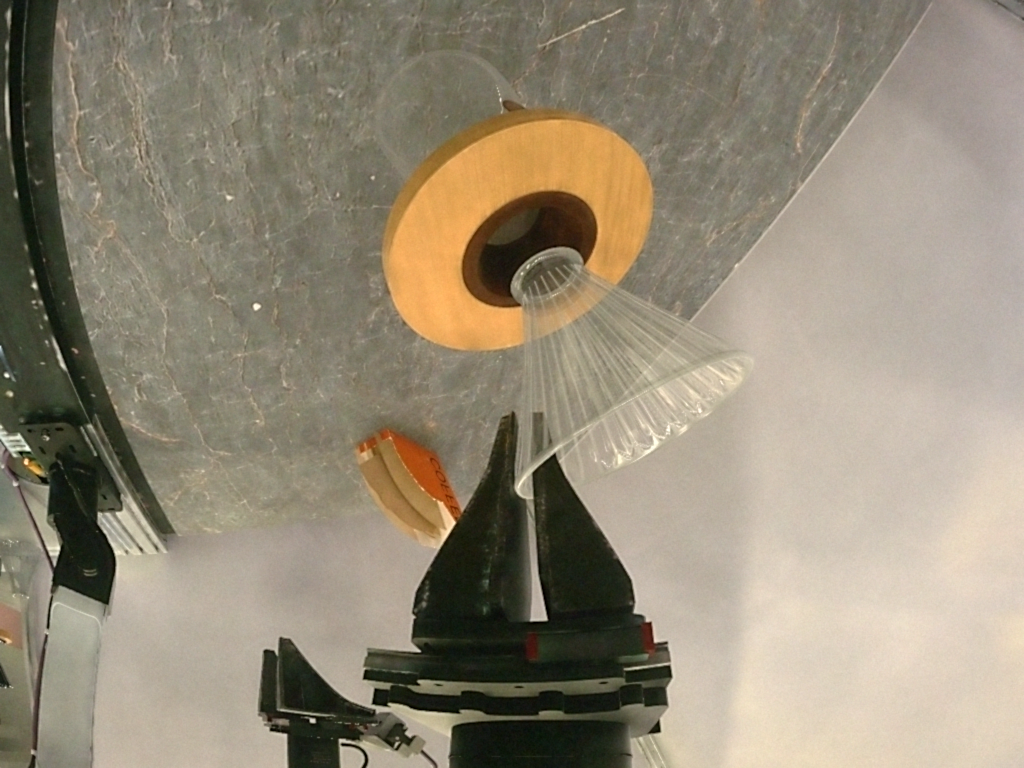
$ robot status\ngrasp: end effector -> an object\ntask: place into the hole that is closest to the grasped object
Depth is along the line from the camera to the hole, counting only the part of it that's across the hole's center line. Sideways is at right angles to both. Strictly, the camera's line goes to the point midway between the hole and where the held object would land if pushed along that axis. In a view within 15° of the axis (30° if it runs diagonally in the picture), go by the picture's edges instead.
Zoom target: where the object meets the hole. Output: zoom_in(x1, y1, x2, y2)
zoom_in(380, 170, 710, 500)
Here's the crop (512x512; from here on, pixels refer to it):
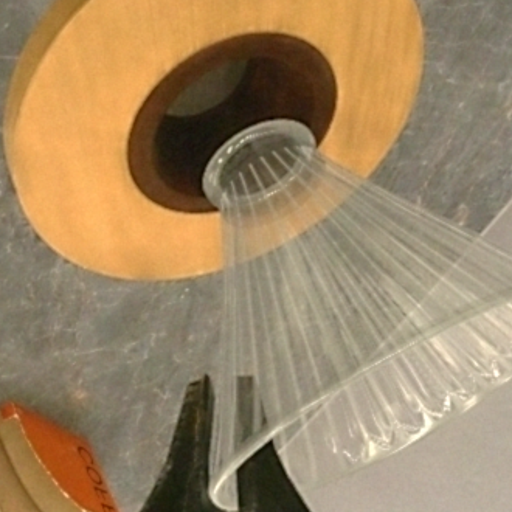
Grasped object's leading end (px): (258, 163)
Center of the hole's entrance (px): (237, 131)
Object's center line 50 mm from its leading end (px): (346, 309)
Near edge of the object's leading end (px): (236, 132)
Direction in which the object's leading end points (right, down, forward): [-0.39, -0.82, 0.42]
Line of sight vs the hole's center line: 47°
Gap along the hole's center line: 4.3 mm
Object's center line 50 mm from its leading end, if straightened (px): (347, 300)
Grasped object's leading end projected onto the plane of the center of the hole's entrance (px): (251, 153)
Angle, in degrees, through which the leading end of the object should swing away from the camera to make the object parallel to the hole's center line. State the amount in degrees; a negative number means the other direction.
+5
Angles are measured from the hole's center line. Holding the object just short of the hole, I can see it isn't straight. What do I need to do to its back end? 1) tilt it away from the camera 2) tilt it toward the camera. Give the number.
2
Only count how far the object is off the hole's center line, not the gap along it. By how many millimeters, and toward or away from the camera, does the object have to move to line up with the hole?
10.9 mm toward the camera.
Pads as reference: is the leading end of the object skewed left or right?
Left
